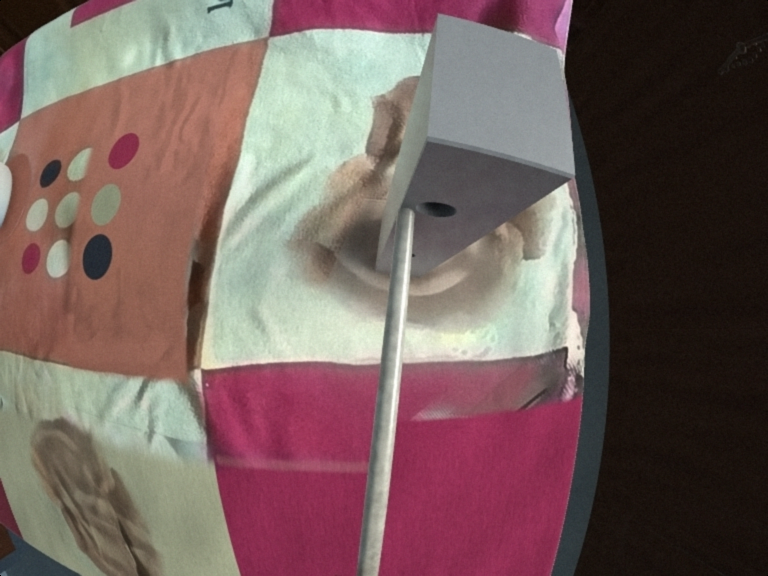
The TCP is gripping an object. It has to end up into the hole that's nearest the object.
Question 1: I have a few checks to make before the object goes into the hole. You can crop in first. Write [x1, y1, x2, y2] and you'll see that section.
[300, 150, 470, 320]
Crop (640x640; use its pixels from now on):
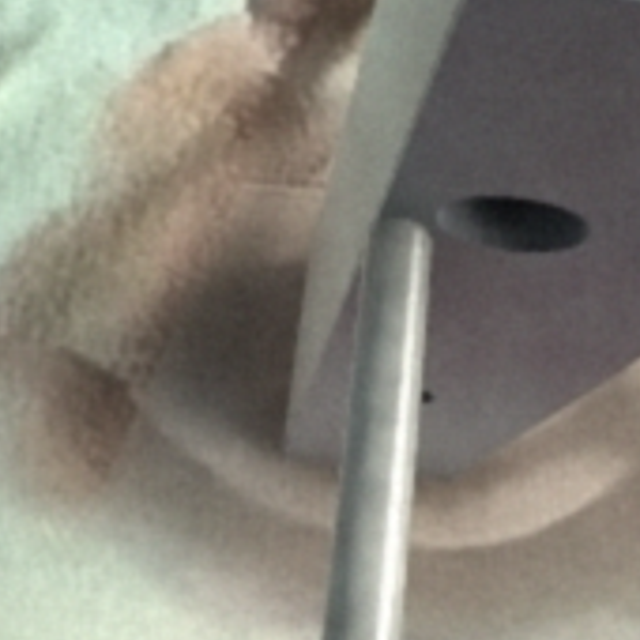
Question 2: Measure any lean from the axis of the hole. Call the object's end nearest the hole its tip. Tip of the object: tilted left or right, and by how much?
Left by 1.6°
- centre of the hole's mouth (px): (513, 225)
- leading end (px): (399, 226)
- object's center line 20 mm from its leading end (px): (373, 509)
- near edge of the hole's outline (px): (519, 197)
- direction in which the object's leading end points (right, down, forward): [0.10, -0.99, 0.09]
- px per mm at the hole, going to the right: 14.7
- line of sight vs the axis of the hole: 69.8°
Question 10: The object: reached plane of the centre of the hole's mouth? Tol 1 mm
yes
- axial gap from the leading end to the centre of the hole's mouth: 0.0002 m
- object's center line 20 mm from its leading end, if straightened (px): (364, 508)
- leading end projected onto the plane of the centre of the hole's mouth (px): (400, 224)
